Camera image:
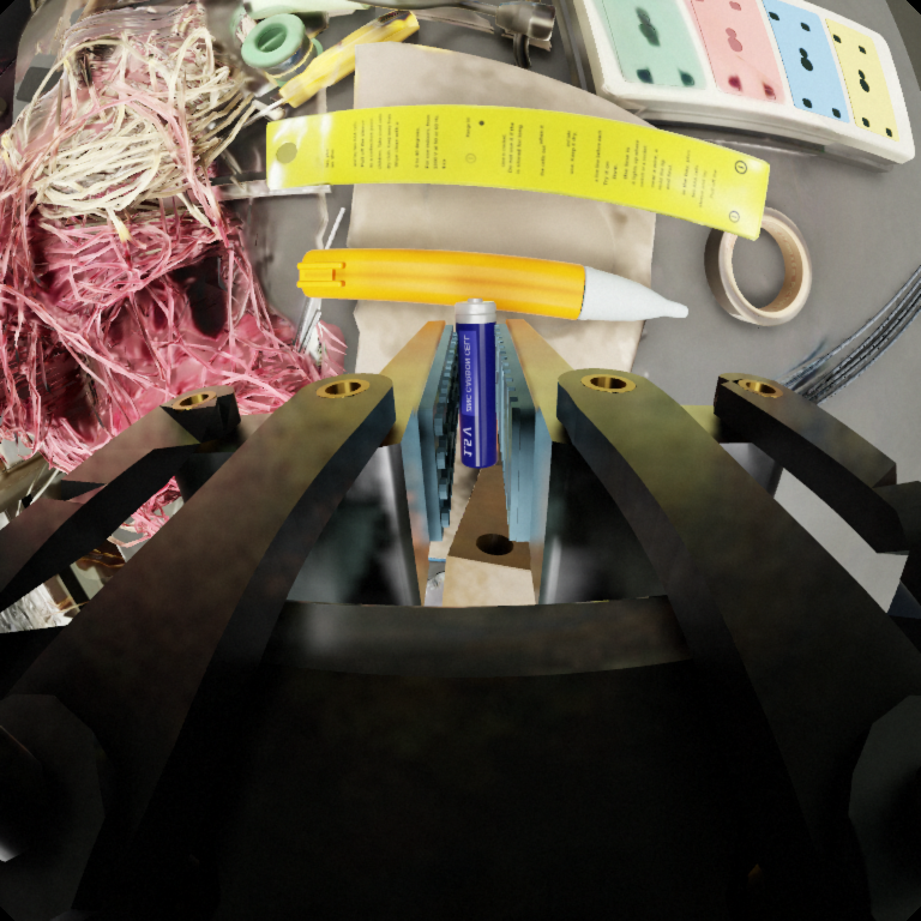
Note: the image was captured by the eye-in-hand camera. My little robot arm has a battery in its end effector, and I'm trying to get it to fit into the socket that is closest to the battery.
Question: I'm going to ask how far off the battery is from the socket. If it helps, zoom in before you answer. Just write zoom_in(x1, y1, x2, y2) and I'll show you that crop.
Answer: zoom_in(310, 250, 650, 590)
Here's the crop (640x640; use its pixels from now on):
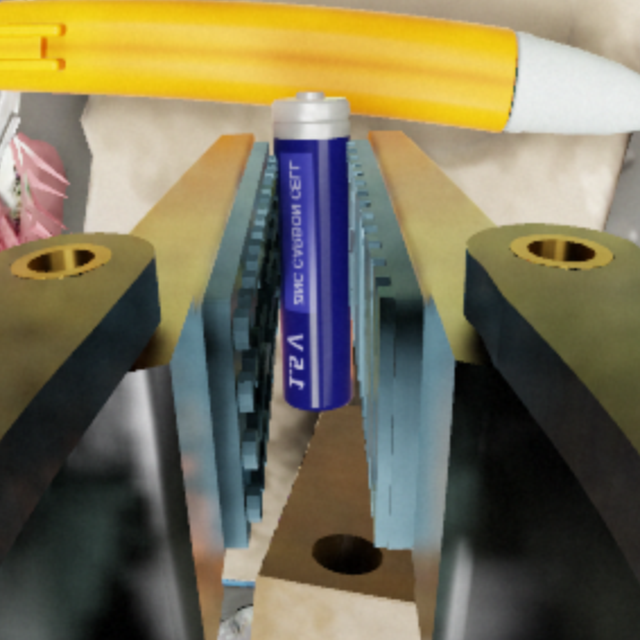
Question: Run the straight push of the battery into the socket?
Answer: No. Tilt the battery's rear end 7.0° to the right, pivoting on its leading end. Shift the battery 8 mm to the right and 9 mm further from the camera. Then slide it straight in.
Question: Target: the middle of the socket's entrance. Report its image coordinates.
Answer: (347, 553)
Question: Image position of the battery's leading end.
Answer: (318, 398)
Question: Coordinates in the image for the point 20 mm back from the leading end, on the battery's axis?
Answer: (315, 267)
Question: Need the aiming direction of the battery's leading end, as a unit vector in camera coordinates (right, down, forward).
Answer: [0.04, 0.92, 0.40]
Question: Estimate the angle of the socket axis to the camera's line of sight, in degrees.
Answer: 56.3°
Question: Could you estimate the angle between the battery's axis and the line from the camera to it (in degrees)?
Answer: 66.1°
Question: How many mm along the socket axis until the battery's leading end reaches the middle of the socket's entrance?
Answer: 32 mm
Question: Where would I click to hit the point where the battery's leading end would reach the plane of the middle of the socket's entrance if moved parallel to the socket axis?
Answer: (297, 575)
